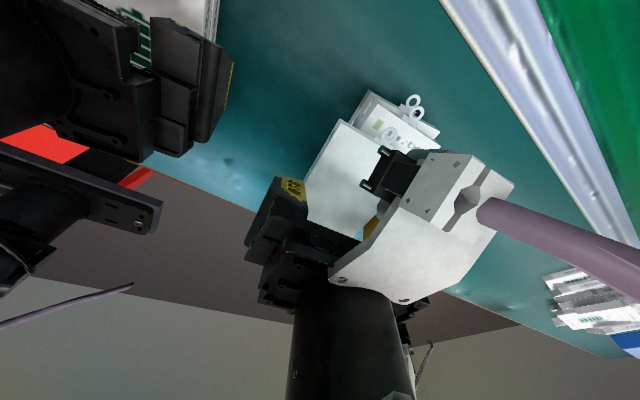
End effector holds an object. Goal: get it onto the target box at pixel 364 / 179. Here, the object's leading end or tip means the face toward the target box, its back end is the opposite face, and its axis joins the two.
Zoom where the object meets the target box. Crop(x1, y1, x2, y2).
crop(190, 0, 490, 300)
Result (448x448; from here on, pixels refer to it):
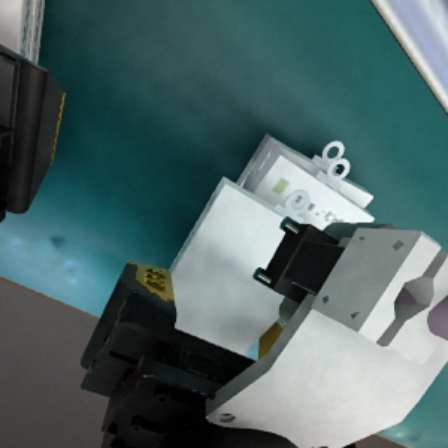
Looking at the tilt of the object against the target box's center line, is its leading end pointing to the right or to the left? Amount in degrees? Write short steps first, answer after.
Leading end at (220, 294)
10 mm back along its center line: (221, 303)
If it were straight, that would be at (221, 304)
The difference has a component of 0.2 px to the right
At about 1.53 px/mm, that's 0.2 / 1.53 = 0.1 mm
Its back end leans asin(0.1 / 10) = 1° that way, so its leading end points to the left
So: Left, 1 degree
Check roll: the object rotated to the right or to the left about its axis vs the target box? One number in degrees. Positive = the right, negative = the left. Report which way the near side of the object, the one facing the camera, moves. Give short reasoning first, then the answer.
Across its leading end, its midline runs from (168, 271) to (266, 315)
Matched to the target box, that would run from (168, 270) to (265, 315)
So it's rolled about 1° to the left
So: -1
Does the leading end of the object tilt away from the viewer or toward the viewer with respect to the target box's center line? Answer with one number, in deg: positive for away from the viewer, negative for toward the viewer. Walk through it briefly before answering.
Leading end at (220, 294)
10 mm back along its center line: (221, 303)
If it were straight, that would be at (221, 304)
The difference has a component of 1.1 px toward the viewer
At about 1.1 px/mm, that's 1.1 / 1.1 = 1.0 mm
Its back end leans asin(1.0 / 10) = 6° that way, so its leading end points away from the viewer
So: 6
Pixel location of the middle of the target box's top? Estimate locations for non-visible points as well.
(261, 268)
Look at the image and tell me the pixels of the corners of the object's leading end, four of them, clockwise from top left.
(223, 176), (333, 241), (218, 367), (130, 335)
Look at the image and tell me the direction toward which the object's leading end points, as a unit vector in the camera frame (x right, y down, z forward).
[0.00, -0.61, 0.79]
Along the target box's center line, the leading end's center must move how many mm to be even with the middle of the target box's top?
21.3 mm
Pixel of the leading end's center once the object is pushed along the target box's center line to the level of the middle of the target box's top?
(217, 275)
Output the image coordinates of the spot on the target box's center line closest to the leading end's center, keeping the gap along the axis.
(266, 287)
